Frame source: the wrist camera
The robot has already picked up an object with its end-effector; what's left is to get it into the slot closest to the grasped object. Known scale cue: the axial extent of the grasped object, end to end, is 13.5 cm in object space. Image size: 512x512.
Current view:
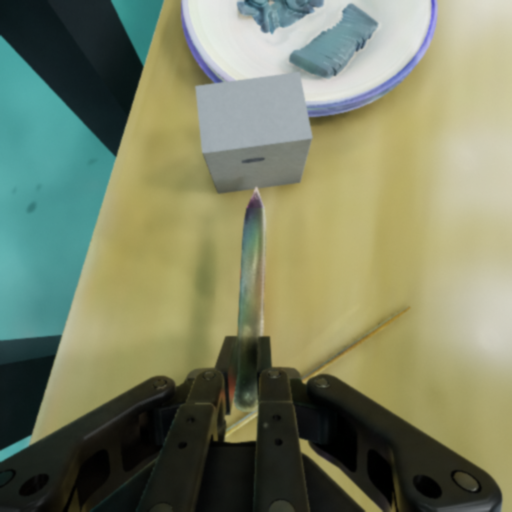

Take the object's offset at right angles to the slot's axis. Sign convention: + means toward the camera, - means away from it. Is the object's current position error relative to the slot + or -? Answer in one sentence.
The error is -.
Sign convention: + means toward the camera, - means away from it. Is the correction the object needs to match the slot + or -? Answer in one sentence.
The correction is +.
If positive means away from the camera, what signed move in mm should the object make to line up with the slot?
-4 mm
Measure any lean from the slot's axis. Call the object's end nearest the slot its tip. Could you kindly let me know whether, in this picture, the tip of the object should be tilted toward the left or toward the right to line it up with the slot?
The tip should be tilted toward the left.
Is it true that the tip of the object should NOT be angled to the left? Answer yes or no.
no
